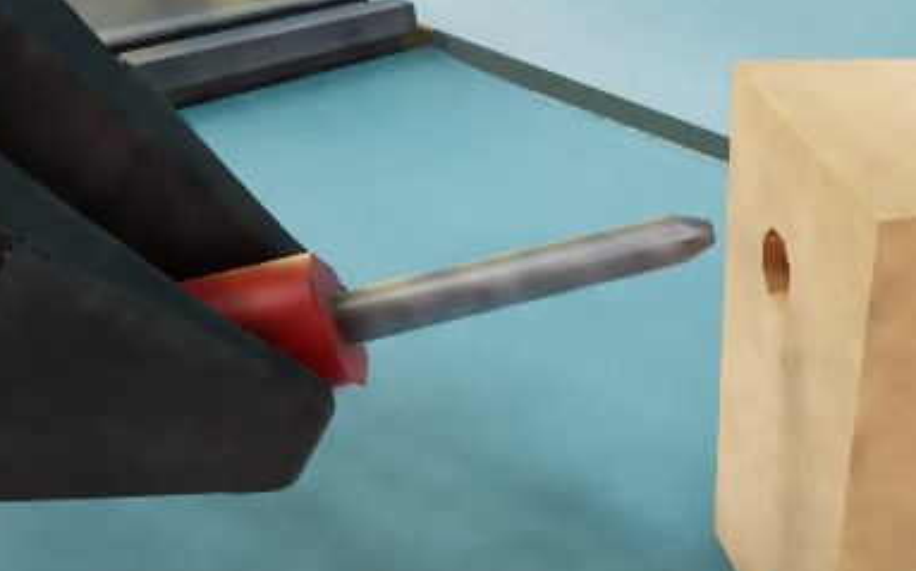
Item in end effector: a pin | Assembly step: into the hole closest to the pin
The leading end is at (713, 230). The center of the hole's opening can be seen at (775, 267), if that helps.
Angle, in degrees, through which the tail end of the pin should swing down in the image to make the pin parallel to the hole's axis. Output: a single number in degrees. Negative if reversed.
-8.9
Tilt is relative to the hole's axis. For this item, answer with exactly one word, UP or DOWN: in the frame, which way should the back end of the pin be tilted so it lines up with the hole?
UP
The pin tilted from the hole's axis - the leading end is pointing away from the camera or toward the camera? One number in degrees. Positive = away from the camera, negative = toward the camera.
-15.0
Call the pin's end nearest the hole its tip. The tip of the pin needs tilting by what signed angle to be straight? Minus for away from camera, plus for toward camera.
-15.0°
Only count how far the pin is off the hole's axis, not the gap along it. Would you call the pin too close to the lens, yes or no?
Yes
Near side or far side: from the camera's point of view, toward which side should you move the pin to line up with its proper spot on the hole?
Far side
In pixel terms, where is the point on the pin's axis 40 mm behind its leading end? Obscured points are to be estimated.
(320, 325)
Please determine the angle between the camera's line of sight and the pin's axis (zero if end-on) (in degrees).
87.8 degrees
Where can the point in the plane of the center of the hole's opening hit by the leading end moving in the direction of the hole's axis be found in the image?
(777, 226)
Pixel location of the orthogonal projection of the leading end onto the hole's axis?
(713, 273)
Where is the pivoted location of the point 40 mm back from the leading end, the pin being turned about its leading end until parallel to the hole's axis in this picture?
(286, 262)
